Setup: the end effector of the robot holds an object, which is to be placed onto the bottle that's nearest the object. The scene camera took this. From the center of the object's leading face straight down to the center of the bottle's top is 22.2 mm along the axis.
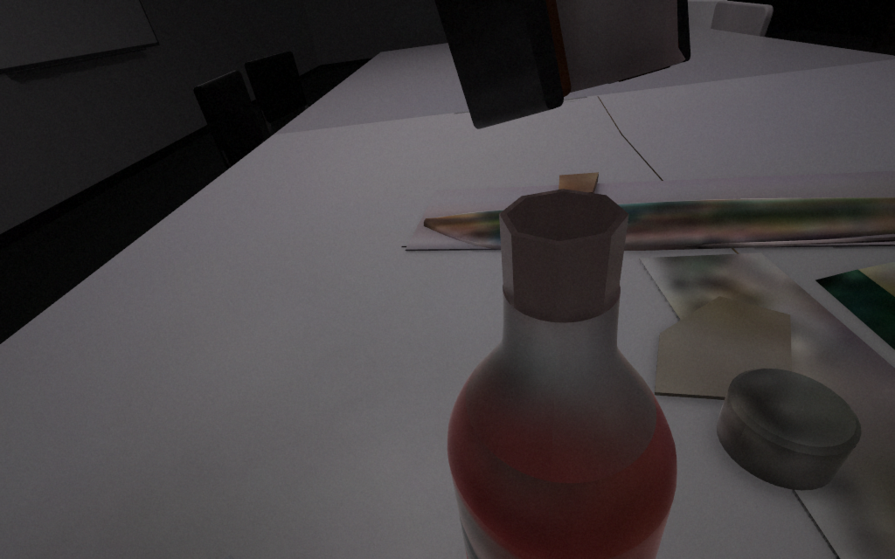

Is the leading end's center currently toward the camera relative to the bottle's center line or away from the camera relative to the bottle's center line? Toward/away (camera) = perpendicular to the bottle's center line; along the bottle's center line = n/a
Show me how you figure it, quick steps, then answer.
Leading end at [583, 83], bottle at [561, 213]
Gap along the axis ≈ 22.2 mm
Pushed straight on, it lands at [576, 199]
Its miss has a component of 14.4 px away from the camera
Scale that way ≈ 2.16 px/mm
Offset = 14.4 / 2.16 = 6.7 mm
Answer: away
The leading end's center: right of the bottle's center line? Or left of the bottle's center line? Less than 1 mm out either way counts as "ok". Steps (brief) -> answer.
Leading end at [583, 83], bottle at [561, 213]
Gap along the axis ≈ 22.2 mm
Pushed straight on, it lands at [576, 199]
Its miss has a component of 14.4 px right
Scale that way ≈ 5.15 px/mm
Offset = 14.4 / 5.15 = 2.8 mm
Answer: right
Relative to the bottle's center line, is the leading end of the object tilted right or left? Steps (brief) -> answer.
Leading end at [583, 83]
10 mm back along its center line: [576, 20]
If it were straight, that would be at [586, 17]
The difference has a component of 10.2 px left
At about 6.35 px/mm, that's 10.2 / 6.35 = 1.6 mm
Its back end leans asin(1.6 / 10) = 9° that way, so its leading end points right
Answer: right
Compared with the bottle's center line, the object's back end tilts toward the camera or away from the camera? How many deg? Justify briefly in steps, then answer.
Leading end at [583, 83]
10 mm back along its center line: [576, 20]
If it were straight, that would be at [586, 17]
The difference has a component of 0.7 px away from the camera
At about 0.51 px/mm, that's 0.7 / 0.51 = 1.4 mm
Its back end leans asin(1.4 / 10) = 8° that way, so its leading end points toward the camera
Answer: away, 8°
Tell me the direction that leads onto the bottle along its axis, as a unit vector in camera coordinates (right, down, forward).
[0.12, 0.82, 0.56]
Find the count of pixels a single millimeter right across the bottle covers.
5.3
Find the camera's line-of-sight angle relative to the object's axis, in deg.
87°
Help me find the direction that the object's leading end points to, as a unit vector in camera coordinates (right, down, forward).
[0.24, 0.89, 0.39]
